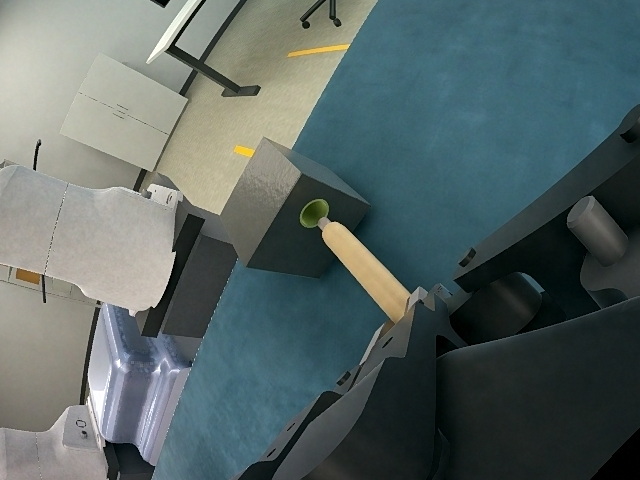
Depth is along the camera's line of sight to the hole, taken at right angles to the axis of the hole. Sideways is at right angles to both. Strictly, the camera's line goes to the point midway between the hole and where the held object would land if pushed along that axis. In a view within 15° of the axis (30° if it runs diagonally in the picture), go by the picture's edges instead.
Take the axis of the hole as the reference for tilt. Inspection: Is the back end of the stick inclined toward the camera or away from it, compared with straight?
The back end is inclined 4° away from the camera.
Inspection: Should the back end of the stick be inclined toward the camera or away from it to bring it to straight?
The back end should be inclined 4° toward the camera.
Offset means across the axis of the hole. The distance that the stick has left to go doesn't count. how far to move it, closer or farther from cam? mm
farther, 2 mm
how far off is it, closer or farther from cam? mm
closer, 2 mm
